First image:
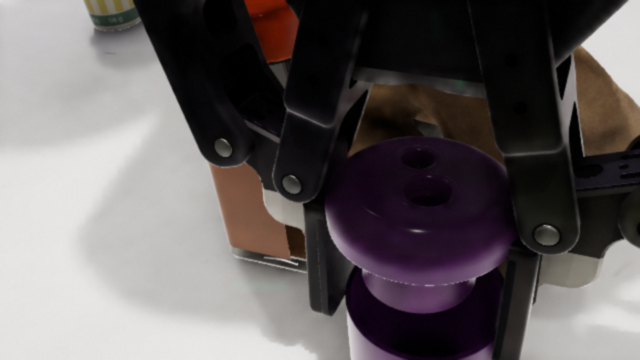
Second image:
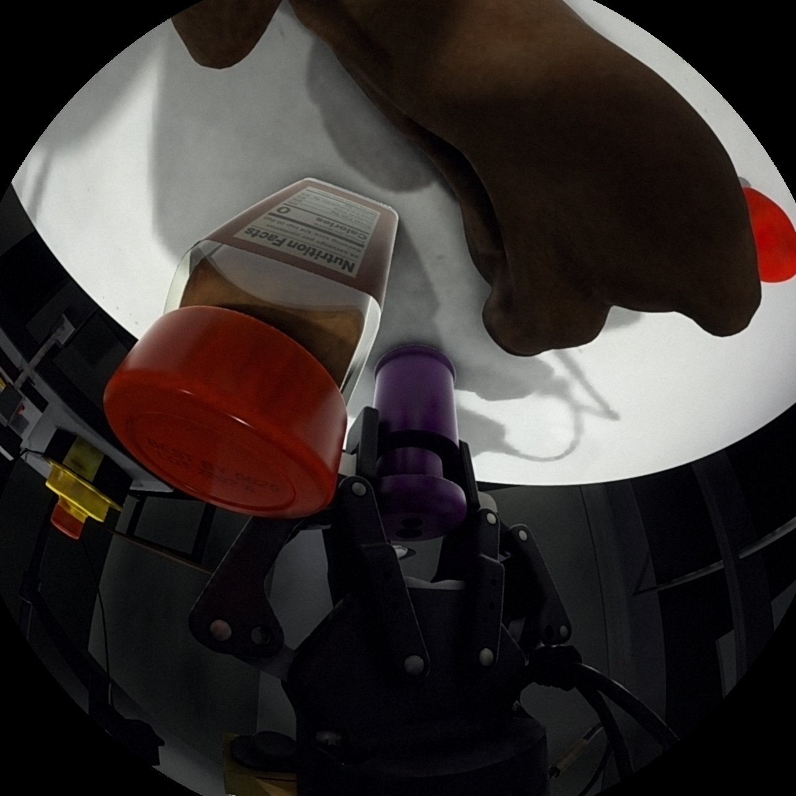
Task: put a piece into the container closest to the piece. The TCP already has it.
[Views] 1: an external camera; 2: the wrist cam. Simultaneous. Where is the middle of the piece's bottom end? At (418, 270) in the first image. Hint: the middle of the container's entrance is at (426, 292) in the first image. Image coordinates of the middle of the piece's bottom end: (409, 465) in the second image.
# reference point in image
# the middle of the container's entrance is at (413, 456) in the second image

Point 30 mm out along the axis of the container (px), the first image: (429, 207)
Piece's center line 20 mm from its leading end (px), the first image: (421, 210)
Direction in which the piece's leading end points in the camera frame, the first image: [0.05, 0.81, 0.59]
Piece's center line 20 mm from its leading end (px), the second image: (409, 506)
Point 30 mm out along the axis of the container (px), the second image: (411, 517)
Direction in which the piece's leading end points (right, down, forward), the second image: [0.01, -0.71, 0.70]
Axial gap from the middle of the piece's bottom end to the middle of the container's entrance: 6.3 mm
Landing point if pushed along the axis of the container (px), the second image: (409, 453)
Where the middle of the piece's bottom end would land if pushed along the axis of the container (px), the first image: (417, 286)
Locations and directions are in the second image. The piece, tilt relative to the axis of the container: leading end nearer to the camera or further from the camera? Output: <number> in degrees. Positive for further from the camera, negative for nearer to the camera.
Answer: 3.4
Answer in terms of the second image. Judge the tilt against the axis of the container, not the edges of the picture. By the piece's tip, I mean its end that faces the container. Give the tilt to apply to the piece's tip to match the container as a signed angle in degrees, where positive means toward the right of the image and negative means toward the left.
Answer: +2.3°
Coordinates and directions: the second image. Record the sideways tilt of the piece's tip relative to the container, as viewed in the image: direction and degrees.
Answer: Left, 2.3°
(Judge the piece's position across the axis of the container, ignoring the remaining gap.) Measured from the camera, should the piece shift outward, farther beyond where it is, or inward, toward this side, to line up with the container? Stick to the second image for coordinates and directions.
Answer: Outward
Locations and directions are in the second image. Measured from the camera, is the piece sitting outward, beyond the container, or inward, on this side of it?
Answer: Inward
